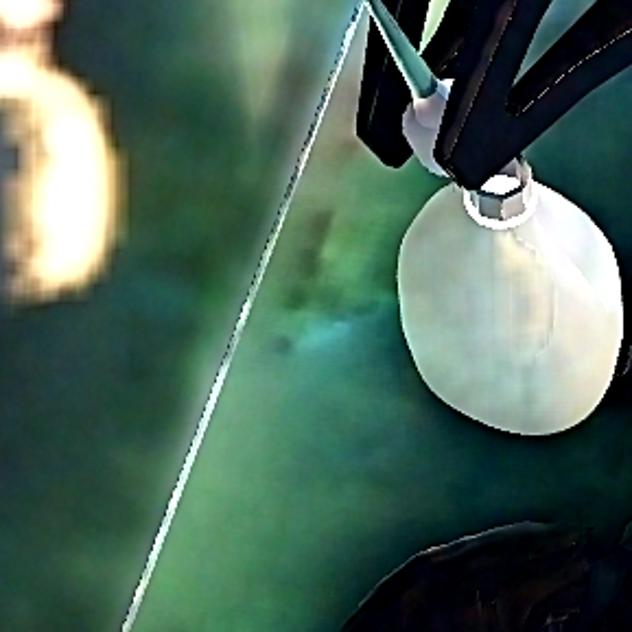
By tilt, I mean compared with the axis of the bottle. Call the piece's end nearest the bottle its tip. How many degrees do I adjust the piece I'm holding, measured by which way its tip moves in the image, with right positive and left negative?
-16°

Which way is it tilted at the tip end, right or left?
right

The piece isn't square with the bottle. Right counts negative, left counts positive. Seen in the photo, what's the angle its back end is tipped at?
16°

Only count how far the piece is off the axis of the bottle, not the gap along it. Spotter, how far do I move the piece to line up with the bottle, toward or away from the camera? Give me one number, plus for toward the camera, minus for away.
+5.1 mm

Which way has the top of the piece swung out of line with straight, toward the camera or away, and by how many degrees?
Away from the camera, 2°

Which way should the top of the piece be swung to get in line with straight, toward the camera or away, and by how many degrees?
Toward the camera, 2°

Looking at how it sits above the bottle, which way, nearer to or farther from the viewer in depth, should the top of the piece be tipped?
Toward the viewer

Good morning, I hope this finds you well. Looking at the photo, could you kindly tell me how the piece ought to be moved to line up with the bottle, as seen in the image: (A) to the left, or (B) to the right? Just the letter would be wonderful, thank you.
B

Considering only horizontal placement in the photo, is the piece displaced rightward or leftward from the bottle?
It's displaced leftward.
